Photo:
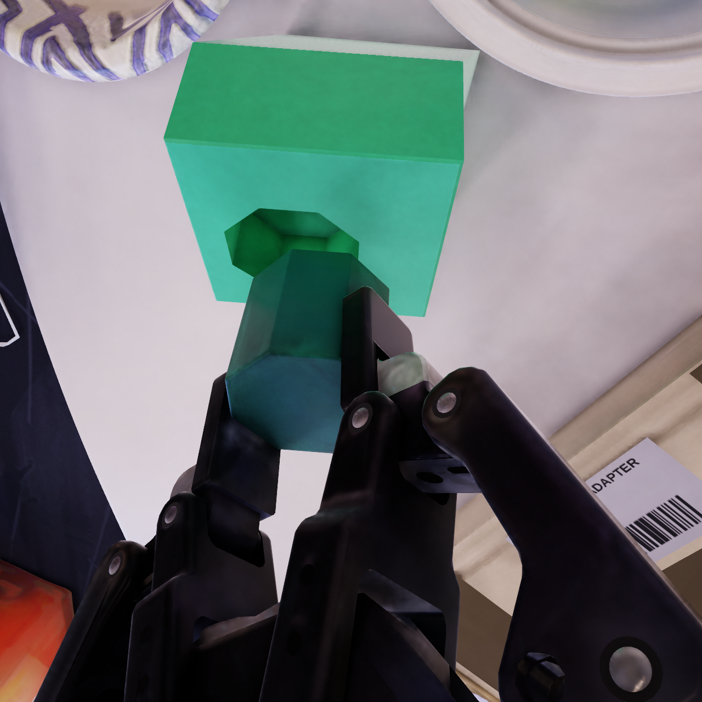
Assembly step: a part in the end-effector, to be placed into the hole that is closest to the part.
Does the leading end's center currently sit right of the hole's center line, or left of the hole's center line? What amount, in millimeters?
Right, 10.3 mm

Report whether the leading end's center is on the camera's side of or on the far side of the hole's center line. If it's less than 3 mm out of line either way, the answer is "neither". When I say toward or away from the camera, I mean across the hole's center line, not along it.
Camera's side

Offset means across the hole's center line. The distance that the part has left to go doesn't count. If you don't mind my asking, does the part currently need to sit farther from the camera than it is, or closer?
farther

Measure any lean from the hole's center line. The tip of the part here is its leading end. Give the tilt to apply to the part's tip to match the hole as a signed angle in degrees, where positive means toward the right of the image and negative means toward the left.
-1.7°

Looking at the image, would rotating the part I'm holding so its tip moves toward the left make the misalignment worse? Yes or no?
No

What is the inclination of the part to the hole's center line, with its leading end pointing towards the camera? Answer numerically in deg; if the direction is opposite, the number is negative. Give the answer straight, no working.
-15.8

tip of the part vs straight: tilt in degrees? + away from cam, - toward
+15.8°

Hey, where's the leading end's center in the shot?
(321, 303)

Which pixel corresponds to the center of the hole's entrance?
(293, 253)

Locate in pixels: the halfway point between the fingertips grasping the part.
(307, 348)

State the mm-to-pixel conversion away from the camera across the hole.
1.9

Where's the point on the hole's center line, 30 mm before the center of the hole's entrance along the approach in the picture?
(280, 338)

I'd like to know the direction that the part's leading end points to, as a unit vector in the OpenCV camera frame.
[0.07, -0.72, 0.69]

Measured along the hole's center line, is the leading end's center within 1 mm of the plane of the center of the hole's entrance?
No

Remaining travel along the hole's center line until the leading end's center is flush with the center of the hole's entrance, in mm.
18.9 mm

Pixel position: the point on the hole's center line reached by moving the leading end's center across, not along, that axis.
(285, 305)

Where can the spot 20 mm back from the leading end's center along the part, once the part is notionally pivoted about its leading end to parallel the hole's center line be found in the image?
(313, 364)

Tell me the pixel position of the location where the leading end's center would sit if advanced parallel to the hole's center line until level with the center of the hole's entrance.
(327, 251)
